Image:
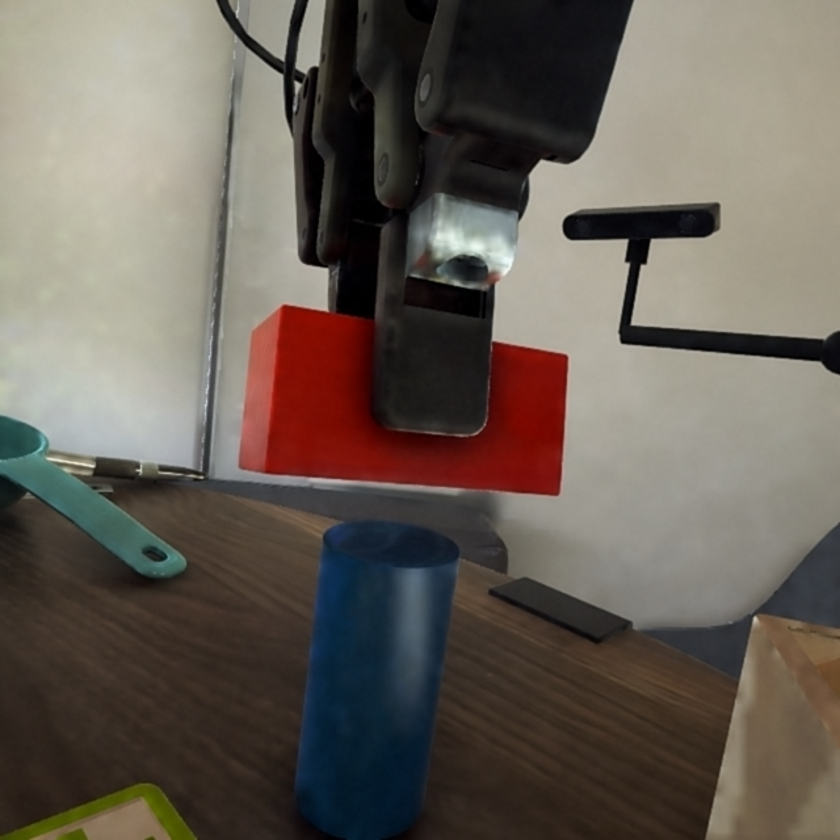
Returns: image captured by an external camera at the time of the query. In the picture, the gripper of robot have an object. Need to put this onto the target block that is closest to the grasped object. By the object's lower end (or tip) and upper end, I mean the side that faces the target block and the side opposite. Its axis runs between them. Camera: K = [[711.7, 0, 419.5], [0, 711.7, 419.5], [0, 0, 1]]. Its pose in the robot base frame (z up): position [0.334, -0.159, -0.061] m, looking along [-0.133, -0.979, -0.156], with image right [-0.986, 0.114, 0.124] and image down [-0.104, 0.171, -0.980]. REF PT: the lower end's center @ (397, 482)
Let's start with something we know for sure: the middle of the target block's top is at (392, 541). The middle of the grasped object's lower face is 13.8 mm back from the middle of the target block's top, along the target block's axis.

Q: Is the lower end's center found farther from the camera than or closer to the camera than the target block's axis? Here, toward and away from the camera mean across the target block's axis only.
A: Closer
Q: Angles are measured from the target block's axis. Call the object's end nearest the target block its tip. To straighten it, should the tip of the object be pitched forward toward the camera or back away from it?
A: The tip should be pitched back away from the camera.
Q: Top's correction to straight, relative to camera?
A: 13° toward the camera.
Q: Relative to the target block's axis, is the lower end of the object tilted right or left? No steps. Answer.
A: Right
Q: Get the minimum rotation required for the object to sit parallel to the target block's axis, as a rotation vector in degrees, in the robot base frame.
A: [-13, -1, 0]
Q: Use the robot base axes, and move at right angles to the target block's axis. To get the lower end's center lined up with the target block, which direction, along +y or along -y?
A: -y
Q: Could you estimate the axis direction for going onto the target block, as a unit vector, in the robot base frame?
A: [0.00, 0.00, -1.00]
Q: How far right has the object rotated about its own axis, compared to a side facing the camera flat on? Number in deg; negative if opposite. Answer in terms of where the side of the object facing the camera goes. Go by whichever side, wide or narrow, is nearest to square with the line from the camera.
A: 22
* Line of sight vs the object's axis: 89°
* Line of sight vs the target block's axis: 71°
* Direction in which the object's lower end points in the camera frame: [-0.08, 0.99, -0.07]
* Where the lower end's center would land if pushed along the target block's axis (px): (389, 546)
